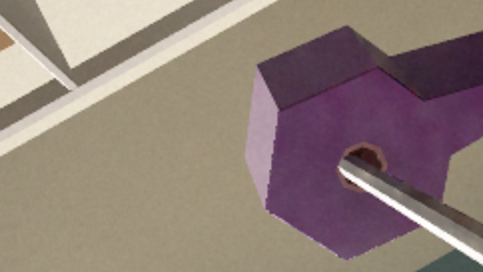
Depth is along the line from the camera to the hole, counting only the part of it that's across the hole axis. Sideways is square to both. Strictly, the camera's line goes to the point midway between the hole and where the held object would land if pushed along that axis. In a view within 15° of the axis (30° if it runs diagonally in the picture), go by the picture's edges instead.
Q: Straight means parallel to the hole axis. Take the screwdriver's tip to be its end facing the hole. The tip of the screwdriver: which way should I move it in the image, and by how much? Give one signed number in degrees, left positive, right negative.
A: -10.3°

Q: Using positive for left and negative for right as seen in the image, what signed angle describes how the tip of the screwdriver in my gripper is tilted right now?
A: 10.3°

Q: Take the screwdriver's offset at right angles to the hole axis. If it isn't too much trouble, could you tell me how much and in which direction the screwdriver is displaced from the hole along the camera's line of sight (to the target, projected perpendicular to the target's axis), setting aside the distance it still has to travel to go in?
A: 7.6 mm toward the camera

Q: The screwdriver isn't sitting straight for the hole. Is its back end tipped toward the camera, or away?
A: Toward

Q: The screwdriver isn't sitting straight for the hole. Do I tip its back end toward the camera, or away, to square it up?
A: Away

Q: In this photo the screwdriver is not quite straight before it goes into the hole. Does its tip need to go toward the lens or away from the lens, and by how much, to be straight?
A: Toward the lens, 10.4°

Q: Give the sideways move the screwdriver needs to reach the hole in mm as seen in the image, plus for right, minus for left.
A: +2.2 mm

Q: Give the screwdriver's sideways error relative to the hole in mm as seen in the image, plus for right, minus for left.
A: -2.2 mm

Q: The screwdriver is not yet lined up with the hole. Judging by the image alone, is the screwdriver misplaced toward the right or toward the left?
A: Toward the left
